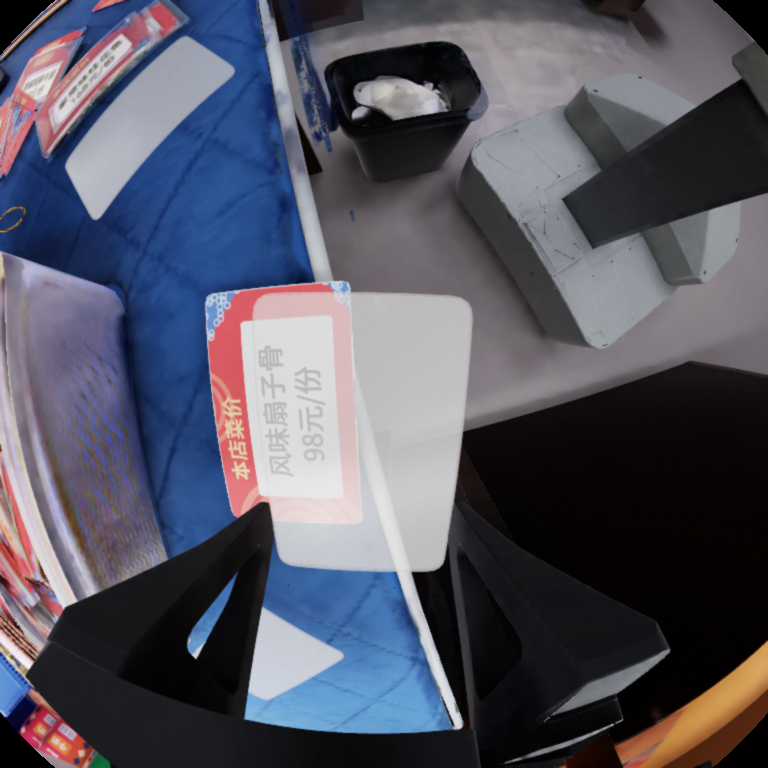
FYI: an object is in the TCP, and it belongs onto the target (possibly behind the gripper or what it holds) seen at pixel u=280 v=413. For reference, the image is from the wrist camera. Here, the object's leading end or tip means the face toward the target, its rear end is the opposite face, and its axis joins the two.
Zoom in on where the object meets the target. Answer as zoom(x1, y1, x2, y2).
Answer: zoom(210, 110, 680, 580)
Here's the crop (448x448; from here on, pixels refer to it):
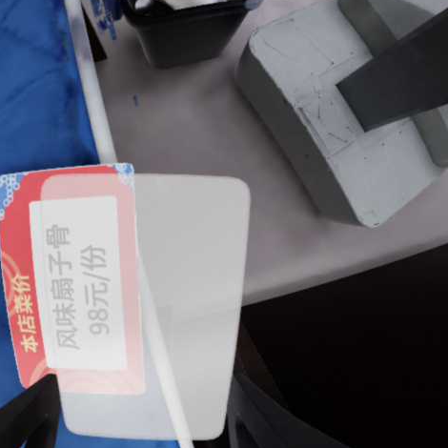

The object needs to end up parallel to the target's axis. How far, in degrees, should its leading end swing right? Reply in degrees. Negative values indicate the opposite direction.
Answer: 2

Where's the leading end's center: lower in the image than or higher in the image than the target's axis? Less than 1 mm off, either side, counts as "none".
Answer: lower

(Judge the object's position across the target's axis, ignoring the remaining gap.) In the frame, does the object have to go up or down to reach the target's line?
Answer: It has to go up in the frame.

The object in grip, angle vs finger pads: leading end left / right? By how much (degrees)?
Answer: Unclear from this view: somewhere between 7° left and 30° right. A closer look or another angle would help.

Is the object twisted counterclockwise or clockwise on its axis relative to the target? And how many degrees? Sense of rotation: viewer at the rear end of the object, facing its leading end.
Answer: clockwise, 4°

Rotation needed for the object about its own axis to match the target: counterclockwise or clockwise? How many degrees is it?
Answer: counterclockwise, 4°

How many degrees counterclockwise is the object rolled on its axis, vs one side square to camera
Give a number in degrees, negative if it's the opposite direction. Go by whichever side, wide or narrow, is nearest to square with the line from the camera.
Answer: 7

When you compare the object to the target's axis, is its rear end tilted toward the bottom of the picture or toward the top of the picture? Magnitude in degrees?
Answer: down, 6°

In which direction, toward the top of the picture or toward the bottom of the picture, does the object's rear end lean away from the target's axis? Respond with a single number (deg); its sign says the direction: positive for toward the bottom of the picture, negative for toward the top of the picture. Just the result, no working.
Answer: 6

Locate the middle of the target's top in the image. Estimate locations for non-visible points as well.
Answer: [66, 289]

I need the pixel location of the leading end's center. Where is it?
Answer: [142, 329]

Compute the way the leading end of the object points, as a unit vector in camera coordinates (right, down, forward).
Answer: [0.00, -0.26, 0.96]

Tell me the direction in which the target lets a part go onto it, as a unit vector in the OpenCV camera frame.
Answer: [0.03, -0.16, 0.99]

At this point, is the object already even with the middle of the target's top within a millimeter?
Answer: no

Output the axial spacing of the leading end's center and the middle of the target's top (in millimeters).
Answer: 17.6 mm

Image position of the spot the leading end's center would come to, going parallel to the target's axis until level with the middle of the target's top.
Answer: [147, 312]
